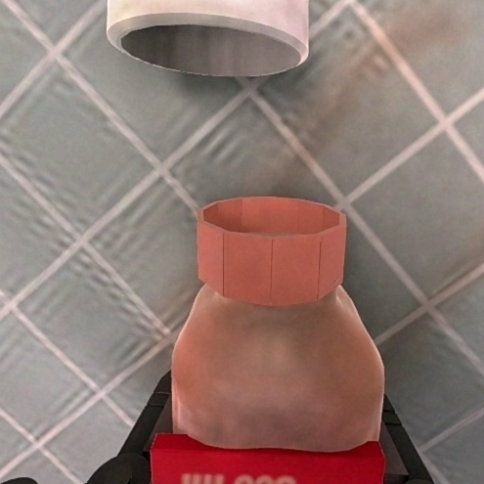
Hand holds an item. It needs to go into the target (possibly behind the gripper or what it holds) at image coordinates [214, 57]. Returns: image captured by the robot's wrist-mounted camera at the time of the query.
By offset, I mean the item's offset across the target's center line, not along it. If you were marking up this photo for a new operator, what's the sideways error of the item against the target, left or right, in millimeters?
Right, 14.1 mm
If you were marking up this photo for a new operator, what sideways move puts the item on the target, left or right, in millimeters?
Left, 14.1 mm
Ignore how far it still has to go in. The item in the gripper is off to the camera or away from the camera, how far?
To the camera, 1.5 mm.
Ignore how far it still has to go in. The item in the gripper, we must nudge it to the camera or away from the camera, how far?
Away from the camera, 1.5 mm.
